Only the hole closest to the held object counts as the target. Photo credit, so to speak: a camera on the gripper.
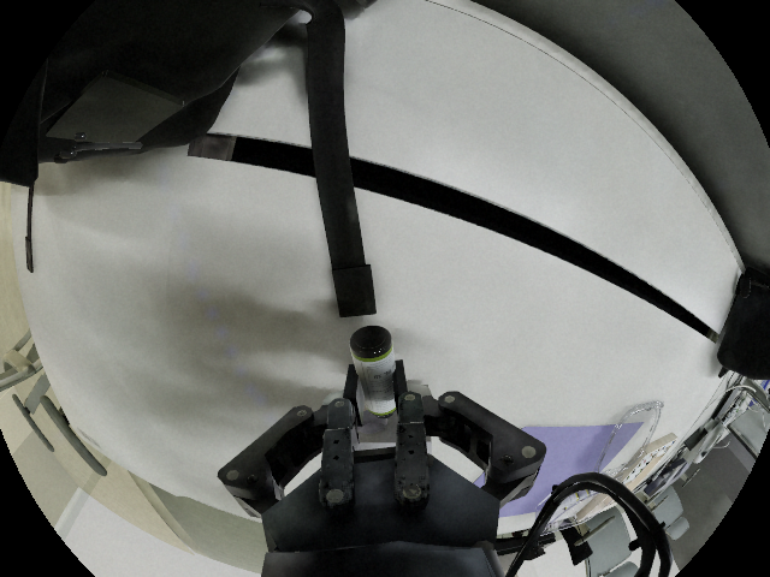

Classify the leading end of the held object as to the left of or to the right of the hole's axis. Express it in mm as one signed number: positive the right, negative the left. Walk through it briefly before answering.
Leading end at (383, 409), hole at (370, 421)
Gap along the axis ≈ 9.6 mm
Pushed straight in, it lands at (385, 418)
Its miss has a component of 14.9 px to the right
Scale that way ≈ 1.37 px/mm
Offset = 14.9 / 1.37 = 10.9 mm
=> +10.9
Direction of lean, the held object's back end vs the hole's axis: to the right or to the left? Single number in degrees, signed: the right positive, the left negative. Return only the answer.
-2
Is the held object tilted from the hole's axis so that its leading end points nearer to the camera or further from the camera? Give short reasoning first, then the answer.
If it were straight, the held object would be seen about 44° from end-on
It's seen about 35° from end-on
Its back end leans 44 - 35 = 9° nearer to the camera, so its leading end points further from the camera
=> Further
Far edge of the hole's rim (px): (368, 409)
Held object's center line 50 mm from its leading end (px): (374, 362)
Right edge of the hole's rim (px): (387, 418)
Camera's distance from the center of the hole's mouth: 21.3 cm
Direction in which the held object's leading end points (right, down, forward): [0.11, 0.85, 0.52]
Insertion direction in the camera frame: [0.11, 0.93, 0.36]
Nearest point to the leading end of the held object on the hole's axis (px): (368, 412)
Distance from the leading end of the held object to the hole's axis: 10.9 mm
